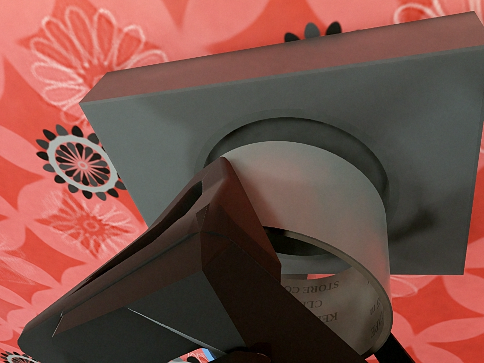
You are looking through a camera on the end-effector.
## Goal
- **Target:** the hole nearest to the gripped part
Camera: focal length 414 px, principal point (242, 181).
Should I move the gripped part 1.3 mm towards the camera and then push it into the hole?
No. That move goes the wrong way. Tilt the gripped part's back end 3° away from the camera, pivoting on its leading end. Shift the gripped part 1.3 mm away from the camera. Then push it straight in.
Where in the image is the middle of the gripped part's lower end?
(285, 221)
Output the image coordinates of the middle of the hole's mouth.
(291, 196)
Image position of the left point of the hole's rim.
(201, 181)
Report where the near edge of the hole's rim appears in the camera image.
(304, 118)
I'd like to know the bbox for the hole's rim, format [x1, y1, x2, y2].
[201, 117, 389, 255]
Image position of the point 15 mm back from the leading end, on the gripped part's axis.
(280, 247)
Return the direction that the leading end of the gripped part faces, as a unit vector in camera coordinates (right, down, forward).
[0.21, -0.62, 0.76]
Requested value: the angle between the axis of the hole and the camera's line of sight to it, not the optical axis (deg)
44
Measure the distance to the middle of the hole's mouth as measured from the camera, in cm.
19.4 cm
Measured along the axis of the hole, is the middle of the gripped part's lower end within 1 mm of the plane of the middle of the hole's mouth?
No
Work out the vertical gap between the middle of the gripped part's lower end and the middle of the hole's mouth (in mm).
17.8
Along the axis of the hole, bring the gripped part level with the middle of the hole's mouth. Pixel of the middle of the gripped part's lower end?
(289, 193)
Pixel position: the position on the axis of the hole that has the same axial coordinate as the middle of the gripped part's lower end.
(287, 224)
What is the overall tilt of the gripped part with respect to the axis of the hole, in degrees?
3
